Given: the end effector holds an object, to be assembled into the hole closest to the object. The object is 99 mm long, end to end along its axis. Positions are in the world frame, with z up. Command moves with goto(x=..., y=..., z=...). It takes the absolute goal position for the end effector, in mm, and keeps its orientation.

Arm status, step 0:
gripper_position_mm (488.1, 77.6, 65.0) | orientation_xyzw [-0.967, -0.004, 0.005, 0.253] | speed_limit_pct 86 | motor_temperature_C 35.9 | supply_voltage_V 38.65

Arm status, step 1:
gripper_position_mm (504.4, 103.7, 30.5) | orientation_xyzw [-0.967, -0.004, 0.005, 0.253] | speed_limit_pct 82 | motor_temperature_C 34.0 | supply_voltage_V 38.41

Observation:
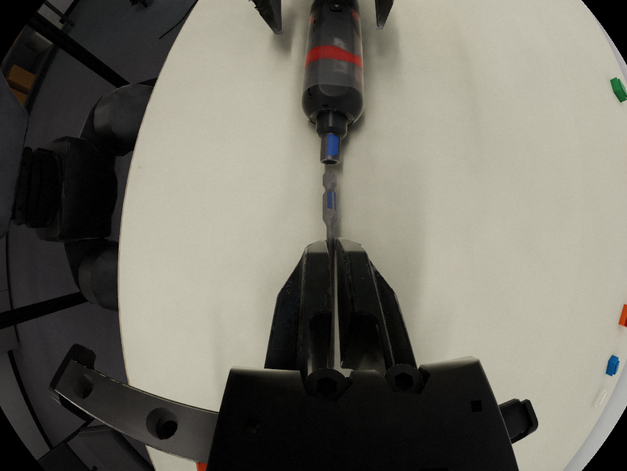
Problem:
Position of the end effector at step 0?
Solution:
(488.1, 77.6, 65.0)
